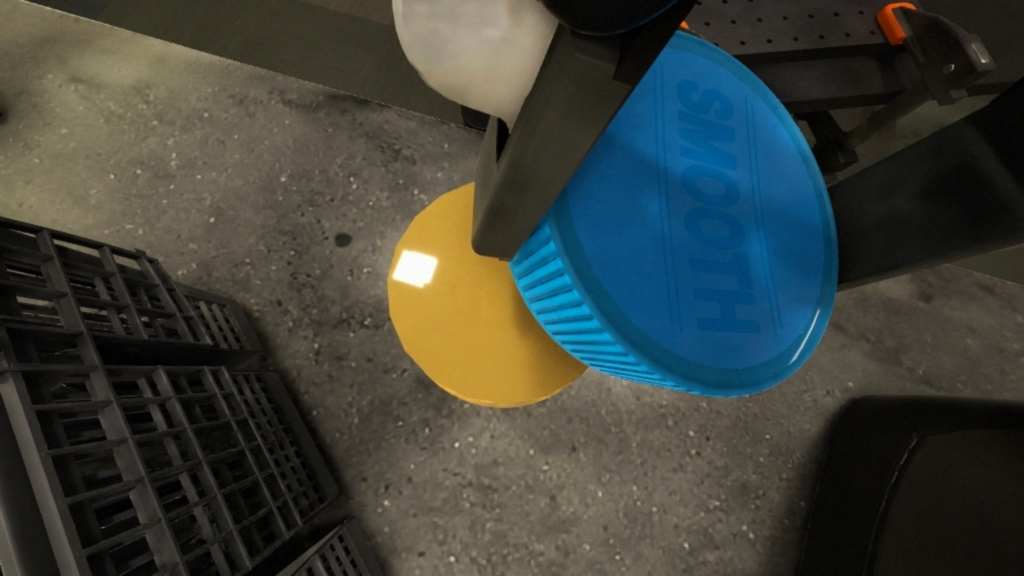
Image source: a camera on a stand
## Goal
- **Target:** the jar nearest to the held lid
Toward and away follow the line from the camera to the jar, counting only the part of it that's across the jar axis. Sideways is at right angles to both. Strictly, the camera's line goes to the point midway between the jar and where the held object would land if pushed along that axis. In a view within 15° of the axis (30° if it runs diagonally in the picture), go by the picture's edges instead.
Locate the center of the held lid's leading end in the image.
(638,233)

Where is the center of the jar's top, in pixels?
(505,279)

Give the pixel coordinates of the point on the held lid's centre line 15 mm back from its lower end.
(689,208)

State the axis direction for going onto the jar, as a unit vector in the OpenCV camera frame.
[-0.04, 0.26, 0.97]

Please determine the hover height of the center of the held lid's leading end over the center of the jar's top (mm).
14.1 mm

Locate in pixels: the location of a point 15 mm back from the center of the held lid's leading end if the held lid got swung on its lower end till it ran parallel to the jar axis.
(671,200)

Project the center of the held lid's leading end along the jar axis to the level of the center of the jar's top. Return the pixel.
(616,253)

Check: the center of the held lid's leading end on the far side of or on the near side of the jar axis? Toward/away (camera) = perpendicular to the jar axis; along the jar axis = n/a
far side

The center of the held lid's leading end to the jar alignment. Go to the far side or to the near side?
near side

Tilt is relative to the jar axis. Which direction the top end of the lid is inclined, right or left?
It is inclined to the right.

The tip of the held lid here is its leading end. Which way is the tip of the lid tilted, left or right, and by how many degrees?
Left, 16 degrees

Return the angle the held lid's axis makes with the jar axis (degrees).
16°
